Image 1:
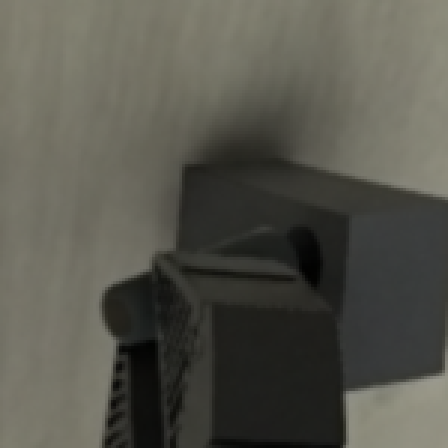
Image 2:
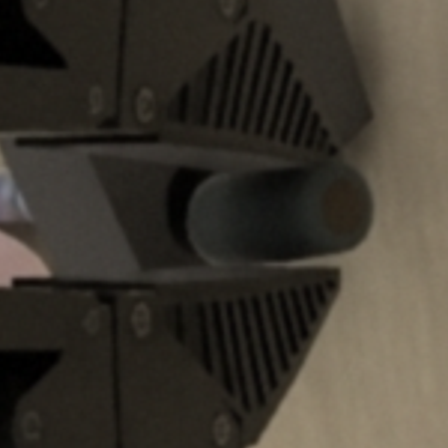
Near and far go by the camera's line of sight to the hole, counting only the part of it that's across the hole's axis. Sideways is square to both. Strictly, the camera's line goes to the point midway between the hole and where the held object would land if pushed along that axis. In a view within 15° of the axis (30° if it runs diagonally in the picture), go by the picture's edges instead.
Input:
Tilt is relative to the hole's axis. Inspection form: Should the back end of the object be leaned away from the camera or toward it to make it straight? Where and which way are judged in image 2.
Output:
The back end should be leaned 15° away from the camera.
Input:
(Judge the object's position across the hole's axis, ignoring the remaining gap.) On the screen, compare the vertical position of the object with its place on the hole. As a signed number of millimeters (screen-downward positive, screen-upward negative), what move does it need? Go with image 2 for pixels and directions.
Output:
-2.6 mm
